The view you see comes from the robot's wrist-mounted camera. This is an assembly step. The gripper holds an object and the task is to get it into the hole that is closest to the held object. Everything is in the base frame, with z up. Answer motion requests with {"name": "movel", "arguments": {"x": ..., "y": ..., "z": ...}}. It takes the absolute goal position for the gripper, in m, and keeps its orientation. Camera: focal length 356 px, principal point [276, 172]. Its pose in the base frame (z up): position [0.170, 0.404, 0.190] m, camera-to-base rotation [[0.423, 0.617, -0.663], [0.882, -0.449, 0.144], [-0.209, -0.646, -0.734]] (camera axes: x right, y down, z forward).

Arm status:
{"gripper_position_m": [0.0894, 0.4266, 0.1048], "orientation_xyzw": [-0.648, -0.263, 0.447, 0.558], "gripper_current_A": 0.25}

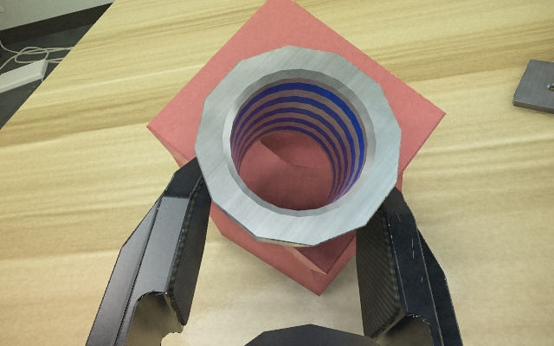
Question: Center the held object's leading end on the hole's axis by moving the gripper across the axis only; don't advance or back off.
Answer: {"name": "movel", "arguments": {"x": 0.0714, "y": 0.4509, "z": 0.1163}}
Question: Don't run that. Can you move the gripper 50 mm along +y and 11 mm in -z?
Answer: {"name": "movel", "arguments": {"x": 0.0894, "y": 0.4766, "z": 0.0938}}
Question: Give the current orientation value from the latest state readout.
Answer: [-0.648, -0.263, 0.447, 0.558]
